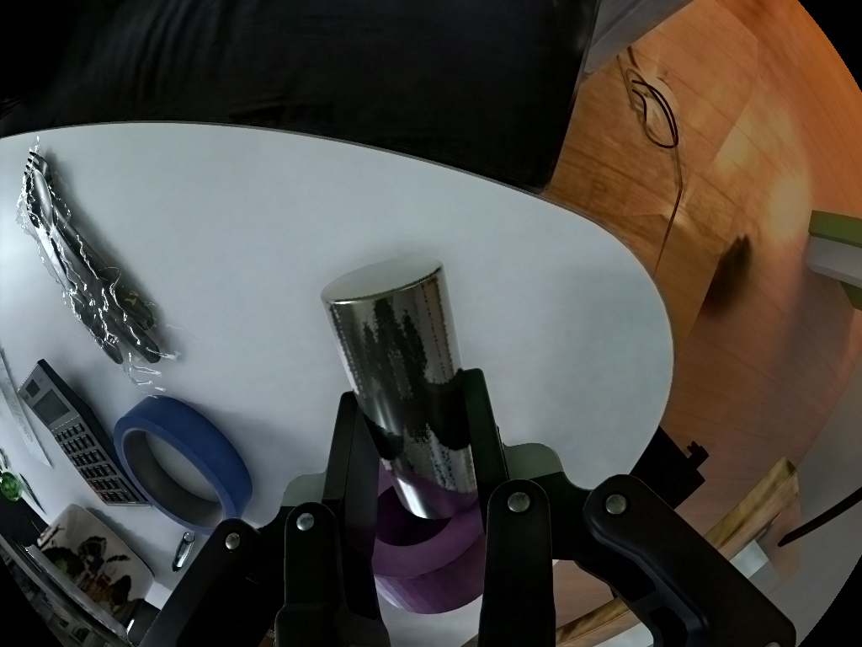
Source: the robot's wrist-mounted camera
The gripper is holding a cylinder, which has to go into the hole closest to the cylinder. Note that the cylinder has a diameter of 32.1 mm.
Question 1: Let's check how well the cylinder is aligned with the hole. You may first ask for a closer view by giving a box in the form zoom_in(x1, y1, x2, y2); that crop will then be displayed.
zoom_in(210, 157, 700, 647)
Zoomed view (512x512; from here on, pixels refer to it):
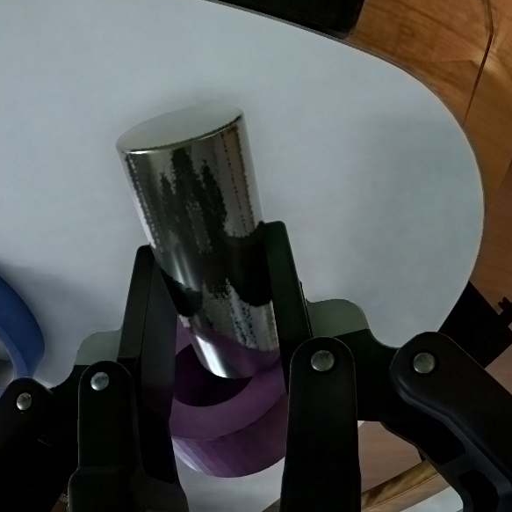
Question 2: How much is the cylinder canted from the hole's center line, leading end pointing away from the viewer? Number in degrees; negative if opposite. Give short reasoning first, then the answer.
If it were straight, the cylinder would be seen about 46° from end-on
It's seen about 39° from end-on
Its tail end leans 46 - 39 = 7° toward the viewer, so its leading end points away from the viewer
=> 7
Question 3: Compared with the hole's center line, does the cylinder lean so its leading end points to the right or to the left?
Left
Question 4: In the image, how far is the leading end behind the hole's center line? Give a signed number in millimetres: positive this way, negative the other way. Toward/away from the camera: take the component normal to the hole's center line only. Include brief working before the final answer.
Leading end at (240, 342), hole at (210, 368)
Gap along the axis ≈ 3.1 mm
Pushed straight in, it lands at (242, 348)
Its miss has a component of 5.1 px away from the viewer
Scale that way ≈ 1.93 px/mm
Offset = 5.1 / 1.93 = 2.6 mm
=> 2.6
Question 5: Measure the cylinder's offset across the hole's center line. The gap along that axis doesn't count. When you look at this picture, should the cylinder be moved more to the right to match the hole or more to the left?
left
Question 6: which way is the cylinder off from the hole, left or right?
right
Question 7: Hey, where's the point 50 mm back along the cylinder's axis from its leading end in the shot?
(207, 231)
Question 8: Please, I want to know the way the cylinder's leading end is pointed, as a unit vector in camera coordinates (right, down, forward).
[0.20, 0.89, 0.41]
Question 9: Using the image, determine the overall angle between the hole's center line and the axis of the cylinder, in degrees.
8°
